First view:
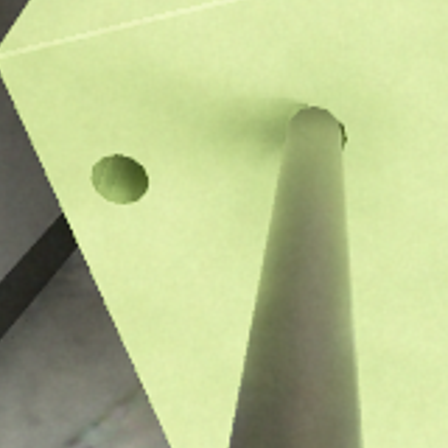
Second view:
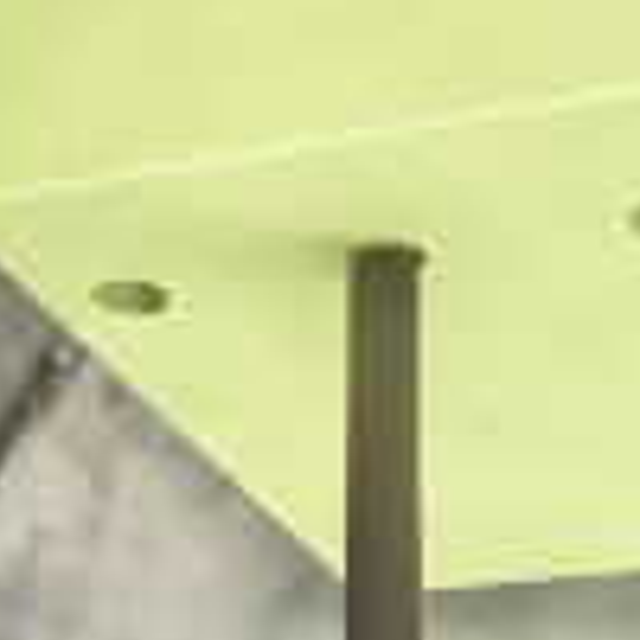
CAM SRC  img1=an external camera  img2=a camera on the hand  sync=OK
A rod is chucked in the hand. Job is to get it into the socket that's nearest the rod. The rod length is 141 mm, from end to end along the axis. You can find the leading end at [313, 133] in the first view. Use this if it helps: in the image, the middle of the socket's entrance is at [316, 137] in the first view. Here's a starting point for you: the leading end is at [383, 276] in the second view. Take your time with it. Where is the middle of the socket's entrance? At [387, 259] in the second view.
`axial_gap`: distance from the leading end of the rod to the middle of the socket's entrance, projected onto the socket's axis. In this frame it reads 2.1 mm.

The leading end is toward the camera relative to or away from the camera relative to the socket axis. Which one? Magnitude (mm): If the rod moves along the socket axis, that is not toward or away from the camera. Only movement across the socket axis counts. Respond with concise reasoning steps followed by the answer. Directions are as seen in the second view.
The second view: leading end at [383, 276], socket at [387, 259]
The first view: leading end at [313, 133], socket at [316, 137]
Let g be the gap along the axis, d the offset away from the second view's camera, and s the offset to the right in the second view
s ≈ -0.3 mm
In the second view it looks 1.2 mm out along the axis: 0.89 g + 0.45 d = 1.2
In the first view it looks -0.4 mm out along the axis: 0.49 g + 0.87 d = -0.4
Solving: g = 2.2 mm, d = -1.7 mm
So: Toward, 1.7 mm
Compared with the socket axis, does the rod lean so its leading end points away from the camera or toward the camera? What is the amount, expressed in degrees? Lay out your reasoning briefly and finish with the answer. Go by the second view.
If it were straight, the rod would be seen about 64° from end-on
It's seen about 46° from end-on
Its back end leans 64 - 46 = 18° toward the camera, so its leading end points away from the camera
So: Away, 18 deg
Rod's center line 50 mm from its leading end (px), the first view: [304, 304]
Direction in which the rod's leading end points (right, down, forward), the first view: [0.04, -0.25, 0.97]
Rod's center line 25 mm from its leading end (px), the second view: [382, 549]
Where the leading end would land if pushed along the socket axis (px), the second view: [383, 249]
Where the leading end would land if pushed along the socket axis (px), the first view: [314, 123]
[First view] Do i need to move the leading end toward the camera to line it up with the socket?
No
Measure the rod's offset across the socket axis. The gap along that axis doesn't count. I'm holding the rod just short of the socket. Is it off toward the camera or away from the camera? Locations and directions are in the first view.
It's off toward the camera.
